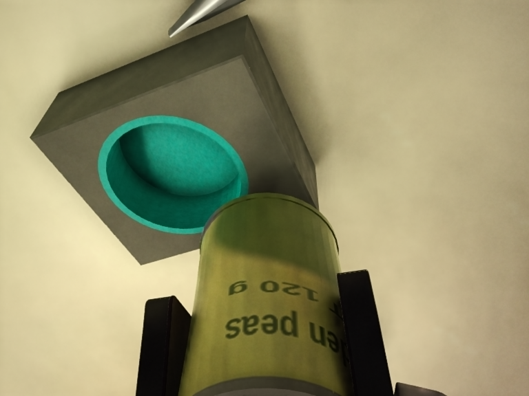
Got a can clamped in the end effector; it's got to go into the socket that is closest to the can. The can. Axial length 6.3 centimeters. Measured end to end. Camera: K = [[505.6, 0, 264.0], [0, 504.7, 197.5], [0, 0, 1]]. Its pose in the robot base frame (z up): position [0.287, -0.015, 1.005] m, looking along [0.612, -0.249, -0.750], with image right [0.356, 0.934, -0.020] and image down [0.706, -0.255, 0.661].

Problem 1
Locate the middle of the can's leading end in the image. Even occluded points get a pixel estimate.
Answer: [269, 250]

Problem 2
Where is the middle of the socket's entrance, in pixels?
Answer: [174, 180]

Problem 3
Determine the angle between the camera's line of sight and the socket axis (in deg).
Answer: 41

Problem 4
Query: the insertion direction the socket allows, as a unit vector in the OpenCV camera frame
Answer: [0.02, -0.66, 0.75]

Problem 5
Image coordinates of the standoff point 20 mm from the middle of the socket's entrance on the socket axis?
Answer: [164, 223]

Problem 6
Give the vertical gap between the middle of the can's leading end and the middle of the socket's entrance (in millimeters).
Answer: 20.0

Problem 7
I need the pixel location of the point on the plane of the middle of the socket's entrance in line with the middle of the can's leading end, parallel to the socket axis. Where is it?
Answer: [269, 206]

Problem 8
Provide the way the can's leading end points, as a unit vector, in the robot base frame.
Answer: [0.10, -0.04, -0.99]

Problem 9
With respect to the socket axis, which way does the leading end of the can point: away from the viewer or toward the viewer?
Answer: Away

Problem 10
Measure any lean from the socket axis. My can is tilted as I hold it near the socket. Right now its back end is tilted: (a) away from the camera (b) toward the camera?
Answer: b

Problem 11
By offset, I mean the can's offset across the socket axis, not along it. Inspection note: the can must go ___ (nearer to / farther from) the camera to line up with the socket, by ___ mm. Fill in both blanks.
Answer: Nearer to, 6.4 mm

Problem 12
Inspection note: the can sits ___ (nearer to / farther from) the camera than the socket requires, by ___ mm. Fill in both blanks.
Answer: Farther from, 6.4 mm

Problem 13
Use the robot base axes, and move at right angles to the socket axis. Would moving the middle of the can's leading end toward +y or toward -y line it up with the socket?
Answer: -y

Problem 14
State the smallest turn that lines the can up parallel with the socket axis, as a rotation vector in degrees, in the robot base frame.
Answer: [2, 6, 0]

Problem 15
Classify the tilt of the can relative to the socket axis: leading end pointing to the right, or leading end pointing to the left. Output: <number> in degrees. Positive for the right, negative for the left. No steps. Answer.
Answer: 1
